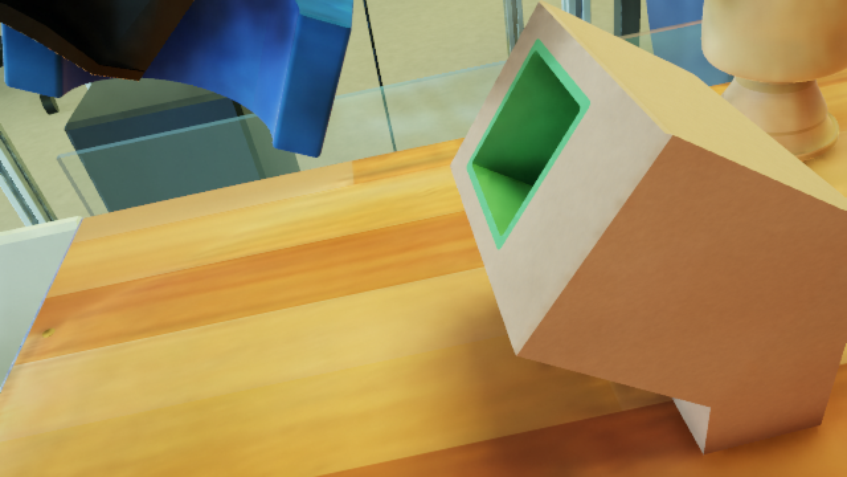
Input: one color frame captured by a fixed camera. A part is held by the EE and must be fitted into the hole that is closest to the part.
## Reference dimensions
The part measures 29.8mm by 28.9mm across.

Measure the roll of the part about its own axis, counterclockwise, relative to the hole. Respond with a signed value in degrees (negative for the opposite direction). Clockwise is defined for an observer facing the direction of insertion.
-4
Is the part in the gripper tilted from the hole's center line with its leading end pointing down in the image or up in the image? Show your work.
Leading end at [338, 67]
30 mm back along its center line: [193, 29]
If it were straight, that would be at [195, 11]
The difference has a component of 18.6 px down in the image
At about 5.1 px/mm, that's 18.6 / 5.1 = 3.6 mm
Its rear end leans asin(3.6 / 30) = 7° that way, so its leading end points up in the image
Final answer: up
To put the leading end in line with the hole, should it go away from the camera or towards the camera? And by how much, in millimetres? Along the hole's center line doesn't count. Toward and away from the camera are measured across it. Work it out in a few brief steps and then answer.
Leading end at [338, 67], hole at [518, 139]
Gap along the axis ≈ 37.0 mm
Pushed straight in, it lands at [488, 127]
Its miss has a component of 32.9 px away from the camera
Scale that way ≈ 1.83 px/mm
Offset = 32.9 / 1.83 = 18.0 mm
Final answer: towards, 18.0 mm
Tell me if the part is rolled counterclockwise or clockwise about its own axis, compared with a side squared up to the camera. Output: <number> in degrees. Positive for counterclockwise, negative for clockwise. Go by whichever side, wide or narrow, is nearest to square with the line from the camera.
-23
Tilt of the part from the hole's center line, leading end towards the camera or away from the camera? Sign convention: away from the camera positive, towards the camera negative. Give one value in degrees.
-6
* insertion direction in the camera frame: [0.89, 0.28, 0.35]
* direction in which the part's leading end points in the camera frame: [0.95, 0.20, 0.22]
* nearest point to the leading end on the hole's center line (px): [352, 73]
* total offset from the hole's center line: 18.0 mm
